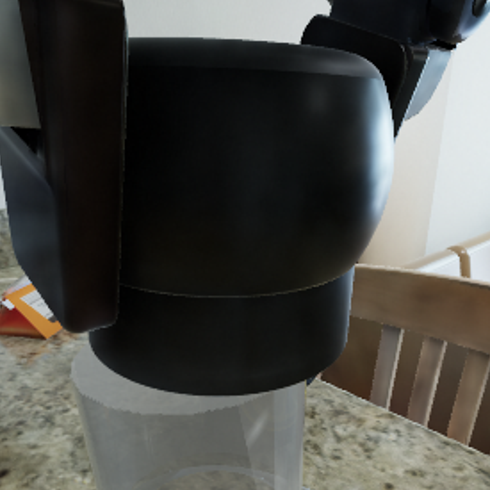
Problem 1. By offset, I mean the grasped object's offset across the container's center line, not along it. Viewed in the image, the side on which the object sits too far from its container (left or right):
Right
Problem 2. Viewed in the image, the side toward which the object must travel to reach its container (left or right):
Left
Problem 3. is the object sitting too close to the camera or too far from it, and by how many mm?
too far from the camera, 4.3 mm
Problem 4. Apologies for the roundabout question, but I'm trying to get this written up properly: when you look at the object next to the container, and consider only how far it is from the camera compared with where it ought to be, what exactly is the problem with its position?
It's too far from the camera
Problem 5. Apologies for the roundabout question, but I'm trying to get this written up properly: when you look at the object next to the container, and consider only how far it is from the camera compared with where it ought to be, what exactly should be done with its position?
Move it closer to the camera
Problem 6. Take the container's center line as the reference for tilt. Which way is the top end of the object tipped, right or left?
It's tipped right.
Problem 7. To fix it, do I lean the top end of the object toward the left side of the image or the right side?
Left side
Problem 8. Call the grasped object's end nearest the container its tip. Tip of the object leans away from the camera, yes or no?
Yes
